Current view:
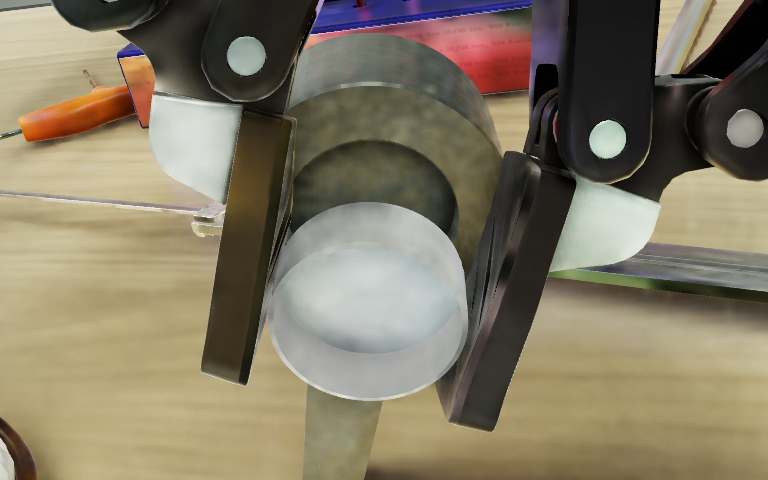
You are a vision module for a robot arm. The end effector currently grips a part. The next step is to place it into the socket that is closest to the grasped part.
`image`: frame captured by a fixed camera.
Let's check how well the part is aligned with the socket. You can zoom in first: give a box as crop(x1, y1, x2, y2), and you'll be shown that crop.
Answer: crop(140, 70, 540, 470)
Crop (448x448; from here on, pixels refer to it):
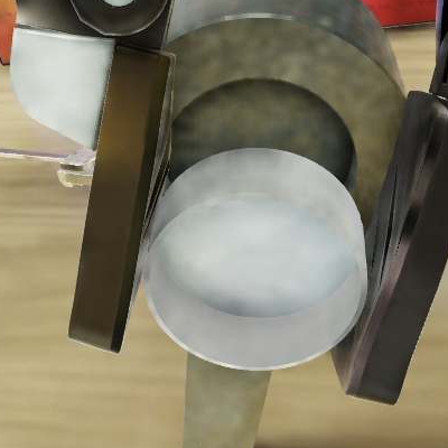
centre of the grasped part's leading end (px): (258, 233)
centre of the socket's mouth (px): (258, 170)
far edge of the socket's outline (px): (259, 256)
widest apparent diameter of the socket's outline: 198 px
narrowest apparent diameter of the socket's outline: 178 px
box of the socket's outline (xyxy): [159, 77, 357, 256]
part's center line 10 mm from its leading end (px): (255, 279)
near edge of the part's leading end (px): (256, 143)
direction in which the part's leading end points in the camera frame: [0.02, -0.55, 0.83]
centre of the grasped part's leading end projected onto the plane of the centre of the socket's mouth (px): (257, 171)
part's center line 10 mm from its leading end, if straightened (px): (258, 271)

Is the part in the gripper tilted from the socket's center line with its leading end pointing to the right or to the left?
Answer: right

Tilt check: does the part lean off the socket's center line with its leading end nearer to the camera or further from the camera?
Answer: nearer
